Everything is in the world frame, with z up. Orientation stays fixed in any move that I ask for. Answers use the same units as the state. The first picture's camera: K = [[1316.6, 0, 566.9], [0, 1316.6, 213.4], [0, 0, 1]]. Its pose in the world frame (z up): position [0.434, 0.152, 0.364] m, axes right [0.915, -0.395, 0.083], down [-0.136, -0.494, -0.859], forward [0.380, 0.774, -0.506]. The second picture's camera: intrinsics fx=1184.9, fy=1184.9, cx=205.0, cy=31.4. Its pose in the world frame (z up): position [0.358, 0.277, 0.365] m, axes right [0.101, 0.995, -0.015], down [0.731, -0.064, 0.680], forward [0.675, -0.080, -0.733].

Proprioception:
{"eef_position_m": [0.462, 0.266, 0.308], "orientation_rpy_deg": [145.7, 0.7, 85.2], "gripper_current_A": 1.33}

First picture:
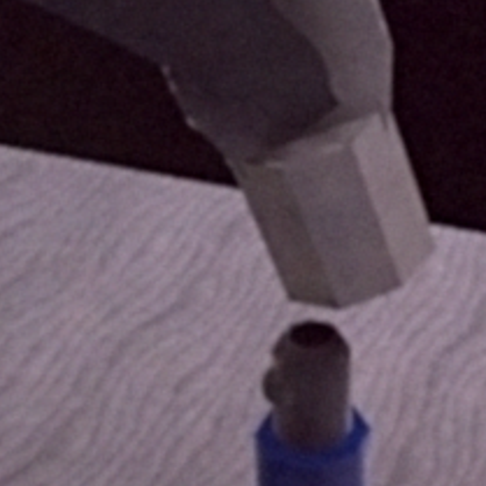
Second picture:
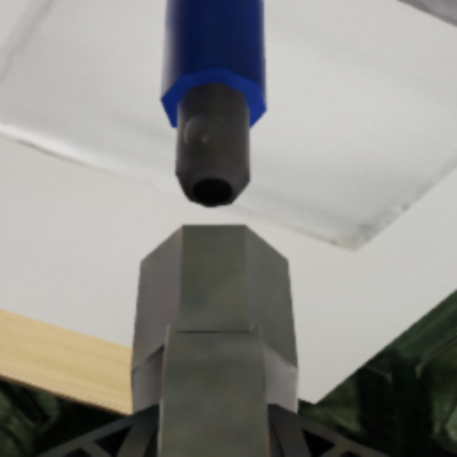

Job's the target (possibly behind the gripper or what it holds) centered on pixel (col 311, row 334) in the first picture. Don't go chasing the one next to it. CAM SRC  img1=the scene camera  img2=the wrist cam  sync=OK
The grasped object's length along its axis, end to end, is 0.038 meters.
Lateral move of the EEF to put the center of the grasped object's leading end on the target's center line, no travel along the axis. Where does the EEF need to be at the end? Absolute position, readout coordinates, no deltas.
[0.457, 0.266, 0.308]
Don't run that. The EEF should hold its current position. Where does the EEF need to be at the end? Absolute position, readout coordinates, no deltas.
[0.462, 0.266, 0.308]
